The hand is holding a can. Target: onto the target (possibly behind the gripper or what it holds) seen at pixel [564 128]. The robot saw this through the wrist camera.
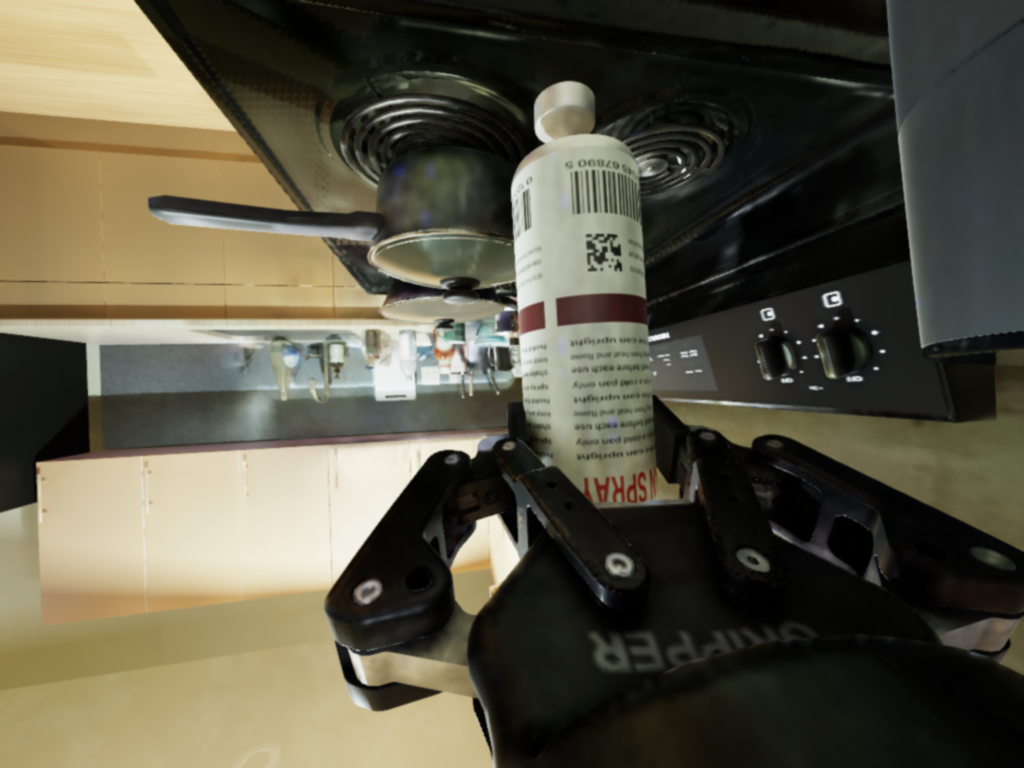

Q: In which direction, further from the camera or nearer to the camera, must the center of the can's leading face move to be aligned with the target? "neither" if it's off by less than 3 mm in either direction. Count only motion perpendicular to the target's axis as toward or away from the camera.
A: neither
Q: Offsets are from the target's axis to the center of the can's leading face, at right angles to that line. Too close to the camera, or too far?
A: Too close.
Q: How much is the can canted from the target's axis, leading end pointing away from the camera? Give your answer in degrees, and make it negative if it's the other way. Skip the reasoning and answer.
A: 0
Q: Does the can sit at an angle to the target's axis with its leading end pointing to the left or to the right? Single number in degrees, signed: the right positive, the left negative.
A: -1
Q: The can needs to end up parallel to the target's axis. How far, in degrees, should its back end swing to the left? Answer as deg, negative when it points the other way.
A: +1
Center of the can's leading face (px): [572, 173]
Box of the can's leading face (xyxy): [513, 131, 633, 202]
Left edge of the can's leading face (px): [514, 182]
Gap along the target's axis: 20.9 mm
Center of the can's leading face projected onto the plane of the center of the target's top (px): [570, 124]
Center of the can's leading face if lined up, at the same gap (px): [566, 176]
